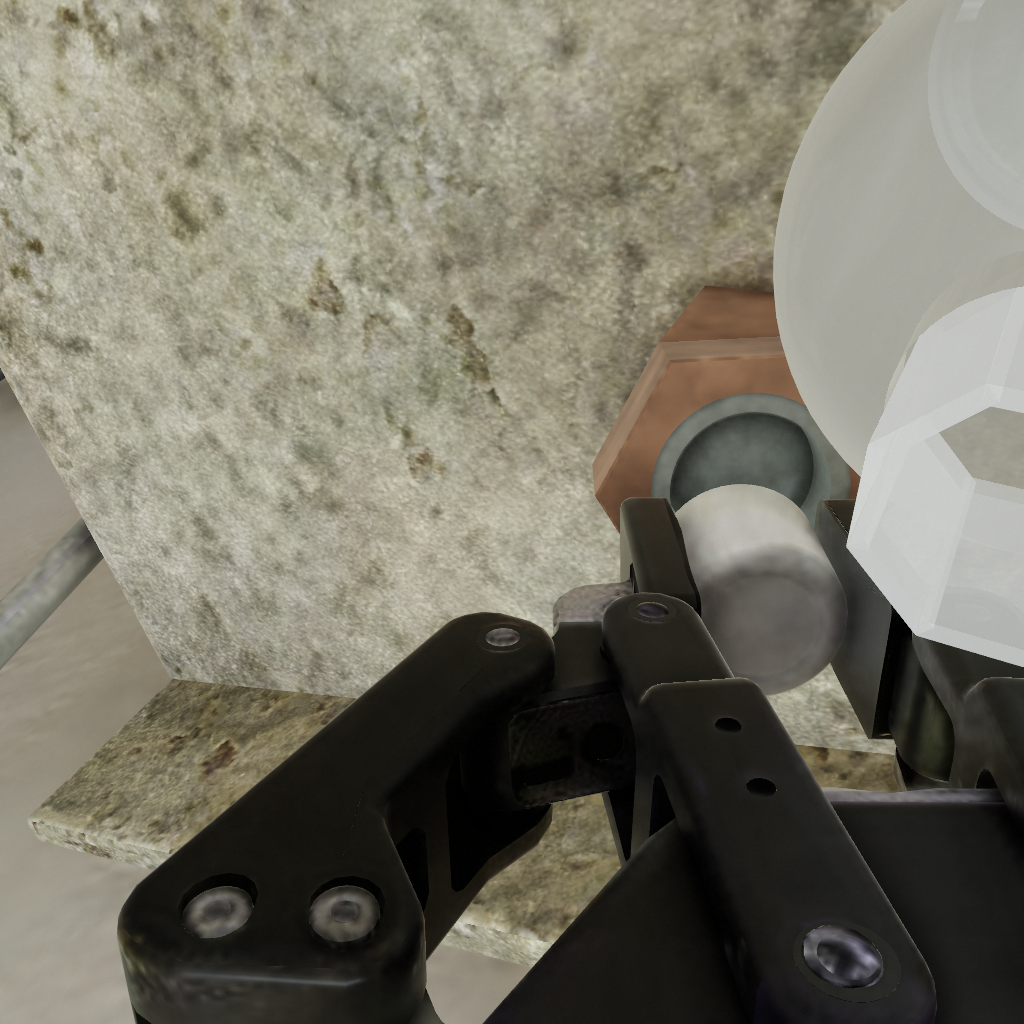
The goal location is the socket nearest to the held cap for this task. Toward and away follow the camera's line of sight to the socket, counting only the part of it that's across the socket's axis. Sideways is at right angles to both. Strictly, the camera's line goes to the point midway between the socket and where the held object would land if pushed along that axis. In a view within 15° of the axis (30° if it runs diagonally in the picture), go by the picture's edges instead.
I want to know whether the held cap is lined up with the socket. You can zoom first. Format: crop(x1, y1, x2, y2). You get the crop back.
crop(590, 340, 960, 710)
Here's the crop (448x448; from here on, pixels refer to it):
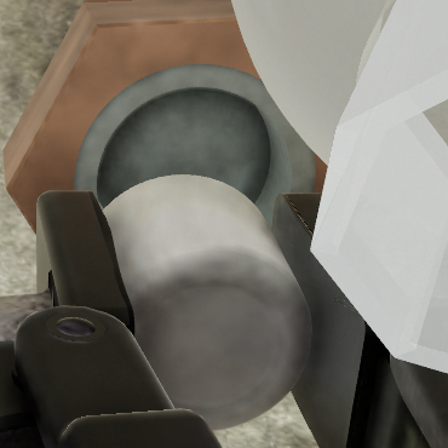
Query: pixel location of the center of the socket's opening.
x=193, y=182
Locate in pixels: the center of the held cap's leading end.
x=176, y=262
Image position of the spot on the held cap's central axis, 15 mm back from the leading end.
x=194, y=313
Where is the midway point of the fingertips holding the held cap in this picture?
x=175, y=259
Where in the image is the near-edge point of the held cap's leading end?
x=132, y=185
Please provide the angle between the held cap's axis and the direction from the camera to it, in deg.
27°
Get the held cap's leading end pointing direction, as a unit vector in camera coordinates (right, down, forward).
[0.04, -0.39, 0.92]
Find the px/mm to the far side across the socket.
6.2
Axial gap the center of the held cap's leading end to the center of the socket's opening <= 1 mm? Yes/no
No
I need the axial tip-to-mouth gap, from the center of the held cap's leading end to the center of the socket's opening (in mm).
23 mm
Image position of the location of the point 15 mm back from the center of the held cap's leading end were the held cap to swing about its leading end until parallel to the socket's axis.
x=194, y=301
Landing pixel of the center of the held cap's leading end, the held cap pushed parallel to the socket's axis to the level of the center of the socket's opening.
x=153, y=214
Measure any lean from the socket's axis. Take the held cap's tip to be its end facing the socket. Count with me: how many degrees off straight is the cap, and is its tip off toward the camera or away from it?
6 degrees, toward the camera.
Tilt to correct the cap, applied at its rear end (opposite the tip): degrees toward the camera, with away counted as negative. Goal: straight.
6°
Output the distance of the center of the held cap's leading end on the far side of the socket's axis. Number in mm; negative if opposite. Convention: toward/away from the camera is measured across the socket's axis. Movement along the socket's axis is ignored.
2
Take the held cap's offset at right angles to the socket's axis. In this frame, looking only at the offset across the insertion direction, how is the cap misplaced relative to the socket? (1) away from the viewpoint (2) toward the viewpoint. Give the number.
1
